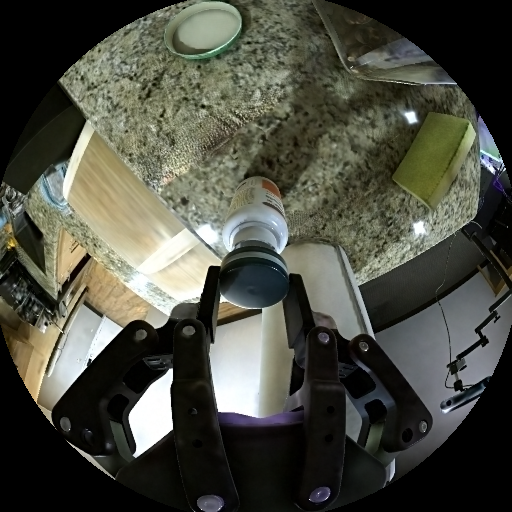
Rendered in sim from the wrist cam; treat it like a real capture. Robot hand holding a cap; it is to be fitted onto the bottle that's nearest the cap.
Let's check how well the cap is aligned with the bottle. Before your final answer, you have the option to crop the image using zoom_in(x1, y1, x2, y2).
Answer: zoom_in(200, 210, 310, 320)
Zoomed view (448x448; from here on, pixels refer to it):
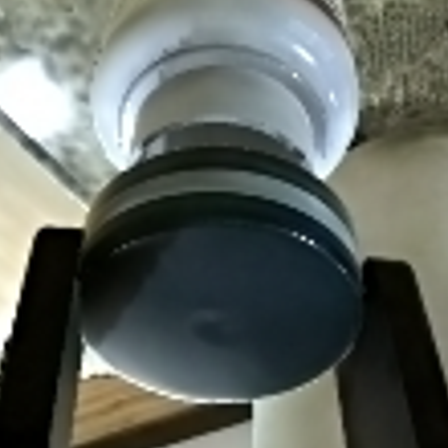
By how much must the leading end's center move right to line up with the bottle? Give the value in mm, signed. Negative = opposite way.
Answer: -0.5
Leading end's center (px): (219, 254)
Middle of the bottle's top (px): (218, 195)
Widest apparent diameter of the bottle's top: 196 px
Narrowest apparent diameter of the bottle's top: 147 px
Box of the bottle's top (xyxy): [121, 115, 317, 262]
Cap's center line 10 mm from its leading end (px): (216, 306)
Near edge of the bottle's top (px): (223, 114)
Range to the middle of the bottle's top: 12.0 cm
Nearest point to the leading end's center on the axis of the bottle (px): (214, 261)
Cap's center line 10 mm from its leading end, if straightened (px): (216, 306)
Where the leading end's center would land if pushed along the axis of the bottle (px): (222, 188)
